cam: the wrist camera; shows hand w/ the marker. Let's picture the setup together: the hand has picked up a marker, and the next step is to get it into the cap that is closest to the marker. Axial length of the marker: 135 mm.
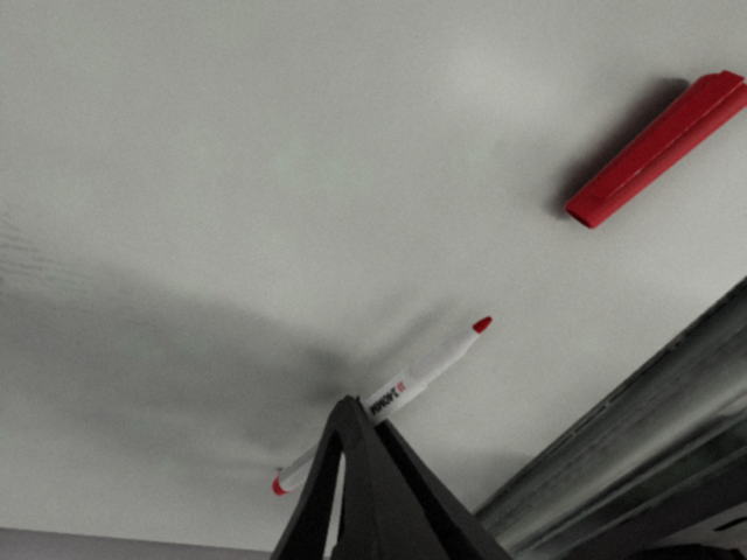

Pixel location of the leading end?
[491, 317]
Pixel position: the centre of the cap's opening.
[577, 217]
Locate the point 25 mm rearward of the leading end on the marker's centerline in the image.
[437, 360]
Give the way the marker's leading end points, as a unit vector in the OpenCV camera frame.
[0.64, -0.68, -0.37]
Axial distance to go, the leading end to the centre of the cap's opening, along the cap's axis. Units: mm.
38.5 mm
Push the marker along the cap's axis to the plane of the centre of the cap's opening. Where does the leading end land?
[597, 228]
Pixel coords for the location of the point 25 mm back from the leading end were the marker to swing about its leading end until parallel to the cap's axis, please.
[439, 360]
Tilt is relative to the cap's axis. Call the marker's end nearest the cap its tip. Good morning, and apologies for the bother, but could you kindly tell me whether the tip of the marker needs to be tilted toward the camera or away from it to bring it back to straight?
Toward
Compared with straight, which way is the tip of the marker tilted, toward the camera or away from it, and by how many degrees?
Away from the camera, 4°
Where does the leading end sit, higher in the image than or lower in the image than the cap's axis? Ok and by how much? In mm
5.9 mm lower
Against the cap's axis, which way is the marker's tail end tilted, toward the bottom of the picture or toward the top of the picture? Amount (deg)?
1° up
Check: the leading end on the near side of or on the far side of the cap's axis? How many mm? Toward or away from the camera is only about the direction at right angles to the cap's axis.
Can't tell exactly from this view: probably between 13.0 mm to the near side and 3.0 mm to the near side. A closer look or another angle would help.
